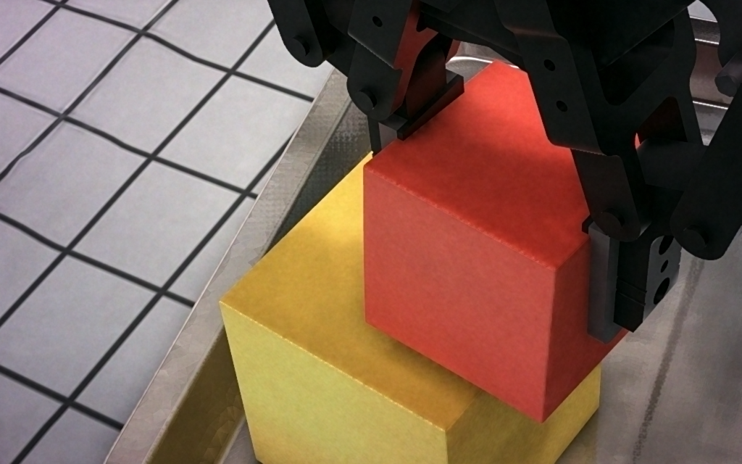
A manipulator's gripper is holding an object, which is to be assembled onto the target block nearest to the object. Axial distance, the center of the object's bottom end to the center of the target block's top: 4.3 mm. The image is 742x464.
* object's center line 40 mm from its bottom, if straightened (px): (510,193)
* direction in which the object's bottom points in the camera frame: [0.01, 0.73, 0.68]
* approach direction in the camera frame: [0.08, 0.67, 0.74]

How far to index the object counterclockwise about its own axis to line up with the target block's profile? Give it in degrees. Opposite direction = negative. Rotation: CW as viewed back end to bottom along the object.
1
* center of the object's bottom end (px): (512,310)

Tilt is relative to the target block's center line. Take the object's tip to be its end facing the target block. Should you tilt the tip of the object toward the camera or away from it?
away

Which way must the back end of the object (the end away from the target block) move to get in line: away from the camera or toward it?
Toward it
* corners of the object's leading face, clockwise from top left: (362,322), (486,211), (659,300), (542,425)

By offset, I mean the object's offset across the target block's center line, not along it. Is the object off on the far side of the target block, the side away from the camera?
No

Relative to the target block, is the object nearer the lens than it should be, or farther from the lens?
Nearer

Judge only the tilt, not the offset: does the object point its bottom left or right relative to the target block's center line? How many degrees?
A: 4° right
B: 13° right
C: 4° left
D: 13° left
C

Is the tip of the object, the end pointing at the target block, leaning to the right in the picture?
No
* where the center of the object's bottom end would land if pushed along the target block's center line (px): (512,322)

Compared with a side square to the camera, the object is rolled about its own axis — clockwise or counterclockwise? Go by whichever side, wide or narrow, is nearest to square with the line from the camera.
clockwise
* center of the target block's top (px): (413,270)
